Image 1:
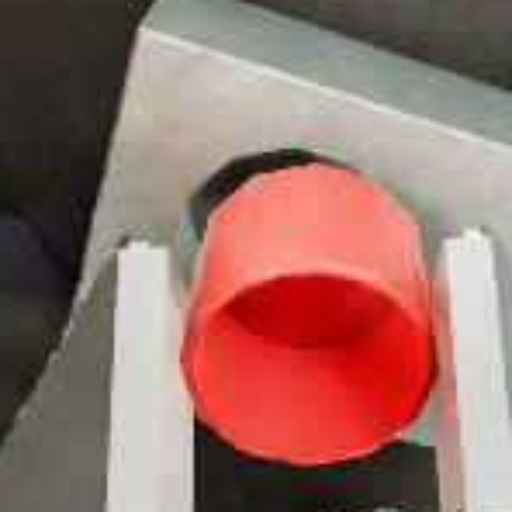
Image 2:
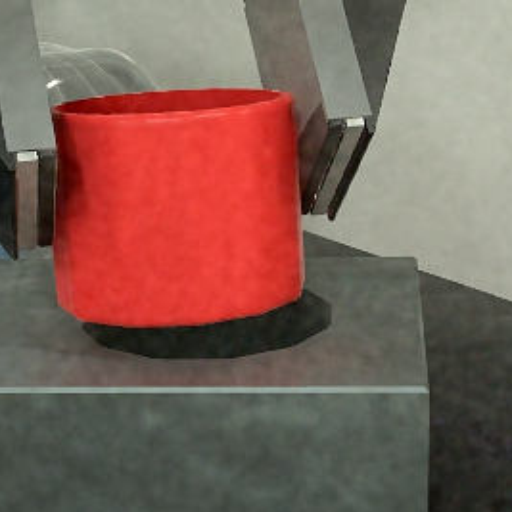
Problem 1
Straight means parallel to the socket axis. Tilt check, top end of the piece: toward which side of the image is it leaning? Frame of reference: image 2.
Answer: Left
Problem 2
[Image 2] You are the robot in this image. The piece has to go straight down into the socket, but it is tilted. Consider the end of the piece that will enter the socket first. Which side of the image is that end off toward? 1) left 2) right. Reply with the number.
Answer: 2
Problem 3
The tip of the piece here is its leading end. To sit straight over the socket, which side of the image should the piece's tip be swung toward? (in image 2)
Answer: Left
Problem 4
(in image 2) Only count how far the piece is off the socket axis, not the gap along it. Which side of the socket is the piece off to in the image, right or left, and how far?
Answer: Left, 4 mm
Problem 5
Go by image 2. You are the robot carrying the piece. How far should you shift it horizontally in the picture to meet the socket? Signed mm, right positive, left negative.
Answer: +4 mm
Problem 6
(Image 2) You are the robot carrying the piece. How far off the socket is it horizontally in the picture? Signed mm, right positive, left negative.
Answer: -4 mm
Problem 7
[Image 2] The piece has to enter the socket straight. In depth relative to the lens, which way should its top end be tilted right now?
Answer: Toward the lens
